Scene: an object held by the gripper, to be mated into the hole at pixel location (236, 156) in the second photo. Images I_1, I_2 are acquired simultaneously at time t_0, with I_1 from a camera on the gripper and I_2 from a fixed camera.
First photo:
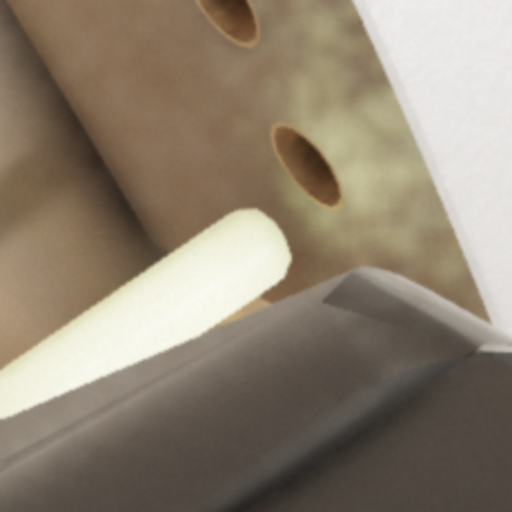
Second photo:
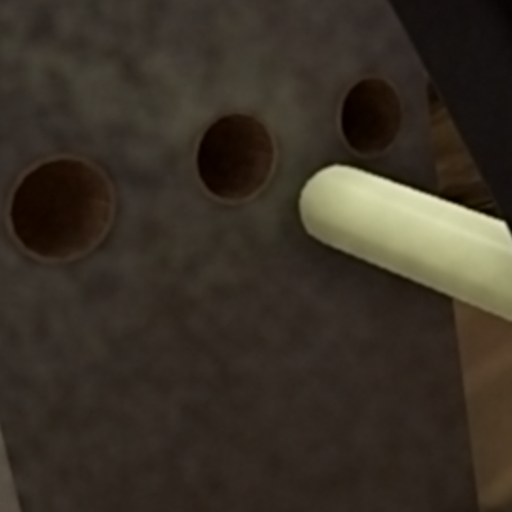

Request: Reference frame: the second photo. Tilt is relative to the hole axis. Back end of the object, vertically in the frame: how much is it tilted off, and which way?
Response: 6°, down

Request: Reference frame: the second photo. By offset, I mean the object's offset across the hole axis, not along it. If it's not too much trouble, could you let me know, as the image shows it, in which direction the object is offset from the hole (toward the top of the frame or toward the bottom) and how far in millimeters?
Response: Toward the bottom of the frame, 2 mm

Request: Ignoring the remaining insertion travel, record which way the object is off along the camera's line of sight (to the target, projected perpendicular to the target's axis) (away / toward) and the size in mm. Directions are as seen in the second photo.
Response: Away, 8 mm

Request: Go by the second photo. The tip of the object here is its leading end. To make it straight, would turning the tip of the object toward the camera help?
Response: No

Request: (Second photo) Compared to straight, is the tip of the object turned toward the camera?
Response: Yes
